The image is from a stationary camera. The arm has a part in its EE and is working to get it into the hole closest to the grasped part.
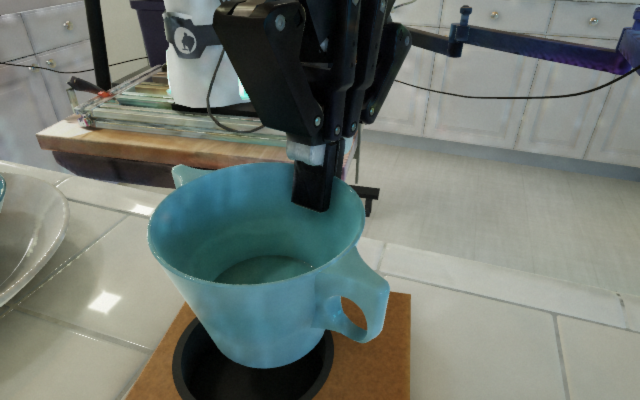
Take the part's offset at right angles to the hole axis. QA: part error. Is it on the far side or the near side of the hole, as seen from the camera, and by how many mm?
Far side, 15.1 mm
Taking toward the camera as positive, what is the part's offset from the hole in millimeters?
-15.1 mm
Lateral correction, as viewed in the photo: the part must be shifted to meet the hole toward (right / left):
Left
